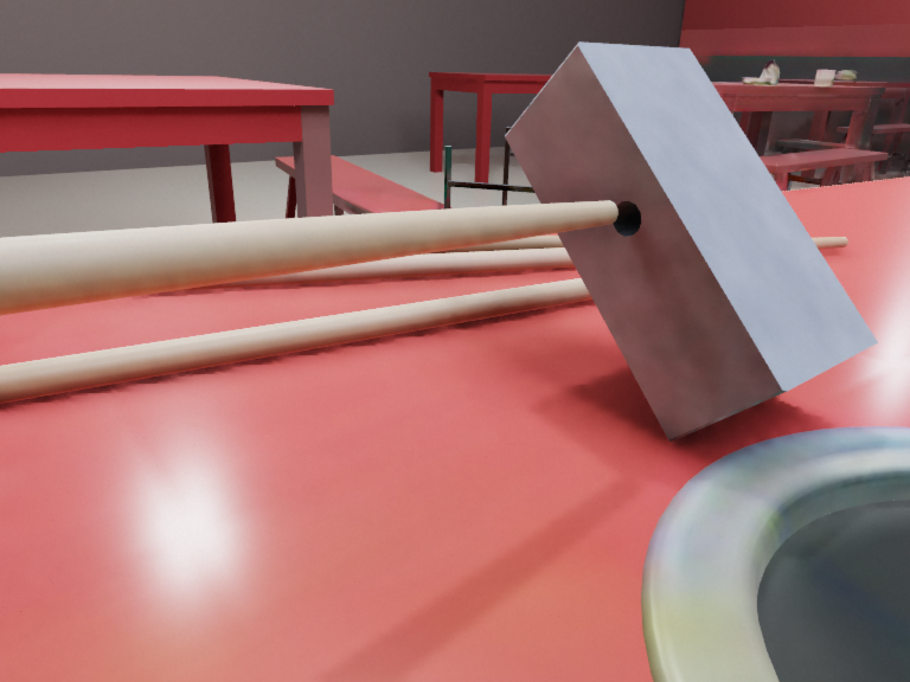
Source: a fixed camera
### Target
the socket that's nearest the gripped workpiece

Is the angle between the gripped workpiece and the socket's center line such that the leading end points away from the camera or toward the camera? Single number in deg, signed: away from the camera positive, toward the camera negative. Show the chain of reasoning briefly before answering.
If it were straight, the gripped workpiece would be seen about 39° from end-on
It's seen about 34° from end-on
Its back end leans 39 - 34 = 5° toward the camera, so its leading end points away from the camera
Answer: 5
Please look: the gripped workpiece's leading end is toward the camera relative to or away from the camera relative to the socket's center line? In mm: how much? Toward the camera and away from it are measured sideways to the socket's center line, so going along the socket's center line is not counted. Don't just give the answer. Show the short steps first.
Leading end at (609, 212), socket at (626, 218)
Gap along the axis ≈ 5.8 mm
Pushed straight in, it lands at (630, 209)
Its miss has a component of 5.1 px toward the camera
Scale that way ≈ 4.49 px/mm
Offset = 5.1 / 4.49 = 1.1 mm
Answer: Toward, 1.1 mm
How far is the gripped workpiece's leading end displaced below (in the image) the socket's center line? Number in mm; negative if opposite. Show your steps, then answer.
Leading end at (609, 212), socket at (626, 218)
Gap along the axis ≈ 5.8 mm
Pushed straight in, it lands at (630, 209)
Its miss has a component of 9.1 px up in the image
Scale that way ≈ 5.54 px/mm
Offset = 9.1 / 5.54 = 1.6 mm
Answer: -1.6
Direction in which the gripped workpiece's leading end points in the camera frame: [0.73, -0.19, 0.66]
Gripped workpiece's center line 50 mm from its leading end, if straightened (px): (367, 252)
